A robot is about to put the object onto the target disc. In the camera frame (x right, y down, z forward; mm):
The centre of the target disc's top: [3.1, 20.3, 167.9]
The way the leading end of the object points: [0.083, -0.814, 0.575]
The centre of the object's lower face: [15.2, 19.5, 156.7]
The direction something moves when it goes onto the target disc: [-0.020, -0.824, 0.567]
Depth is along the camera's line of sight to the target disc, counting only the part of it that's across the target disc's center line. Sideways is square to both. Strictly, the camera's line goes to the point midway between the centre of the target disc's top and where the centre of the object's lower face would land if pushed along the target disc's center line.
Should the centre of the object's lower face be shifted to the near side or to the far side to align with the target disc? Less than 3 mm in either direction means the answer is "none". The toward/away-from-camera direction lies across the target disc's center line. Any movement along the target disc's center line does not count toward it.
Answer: Far side
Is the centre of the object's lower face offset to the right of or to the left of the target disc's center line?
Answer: Right
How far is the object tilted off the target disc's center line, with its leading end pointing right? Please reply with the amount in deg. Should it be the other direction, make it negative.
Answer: 6
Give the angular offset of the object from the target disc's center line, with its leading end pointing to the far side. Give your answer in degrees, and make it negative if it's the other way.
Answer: 1
